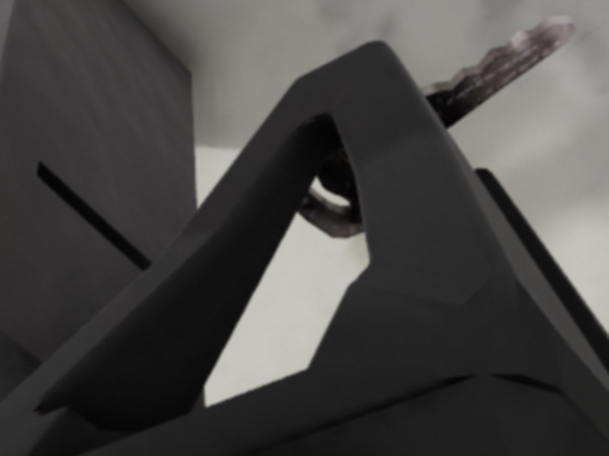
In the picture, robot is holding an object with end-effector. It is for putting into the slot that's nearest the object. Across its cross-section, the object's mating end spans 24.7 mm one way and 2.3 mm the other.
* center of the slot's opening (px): (99,223)
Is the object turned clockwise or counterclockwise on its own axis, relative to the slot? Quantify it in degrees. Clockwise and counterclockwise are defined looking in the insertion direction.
counterclockwise, 1°
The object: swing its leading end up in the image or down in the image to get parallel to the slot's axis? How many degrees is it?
up, 1°
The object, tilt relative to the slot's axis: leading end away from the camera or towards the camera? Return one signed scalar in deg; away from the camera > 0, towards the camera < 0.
-1
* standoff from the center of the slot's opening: 26.5 mm
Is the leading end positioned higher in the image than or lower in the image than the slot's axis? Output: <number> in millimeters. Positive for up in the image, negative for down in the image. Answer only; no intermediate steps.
-12.3
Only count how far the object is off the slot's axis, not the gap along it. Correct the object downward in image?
No
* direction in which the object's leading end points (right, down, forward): [-0.81, 0.55, 0.19]
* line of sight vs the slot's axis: 64°
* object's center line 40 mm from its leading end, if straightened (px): (539,53)
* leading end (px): (291,205)
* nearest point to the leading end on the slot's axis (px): (246,129)
